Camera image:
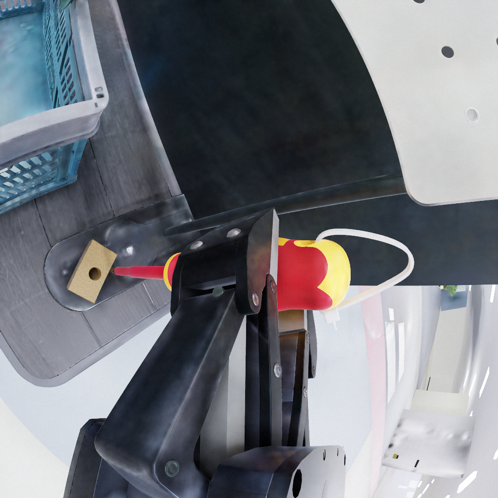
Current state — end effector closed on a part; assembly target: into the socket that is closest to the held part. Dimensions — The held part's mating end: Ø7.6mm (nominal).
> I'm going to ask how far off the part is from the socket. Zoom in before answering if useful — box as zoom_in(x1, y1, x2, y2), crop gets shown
zoom_in(60, 220, 160, 320)
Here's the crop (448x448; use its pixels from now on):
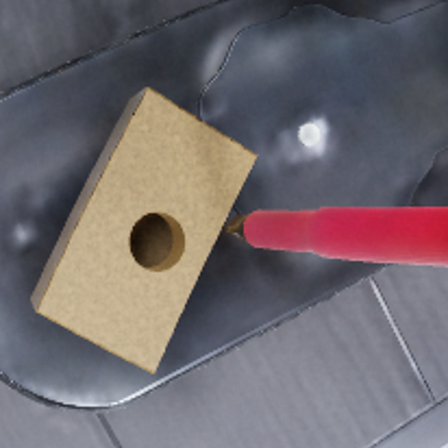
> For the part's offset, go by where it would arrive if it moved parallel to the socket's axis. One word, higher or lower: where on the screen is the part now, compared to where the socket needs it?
higher
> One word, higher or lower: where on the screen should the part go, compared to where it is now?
lower
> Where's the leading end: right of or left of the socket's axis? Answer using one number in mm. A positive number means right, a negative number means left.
16
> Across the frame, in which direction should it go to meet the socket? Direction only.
left
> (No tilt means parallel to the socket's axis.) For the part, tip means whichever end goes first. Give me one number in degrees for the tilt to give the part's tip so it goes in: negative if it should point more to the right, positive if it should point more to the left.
-10°
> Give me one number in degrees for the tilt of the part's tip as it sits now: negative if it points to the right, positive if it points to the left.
+10°
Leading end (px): (230, 227)
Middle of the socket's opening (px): (157, 241)
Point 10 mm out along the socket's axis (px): (164, 243)
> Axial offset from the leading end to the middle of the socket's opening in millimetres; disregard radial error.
Unclear from nearly end-on: about 0 to 24 mm. A look from the side would settle it.
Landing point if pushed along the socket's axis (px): (225, 227)
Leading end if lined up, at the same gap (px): (160, 242)
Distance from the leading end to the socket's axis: 16 mm
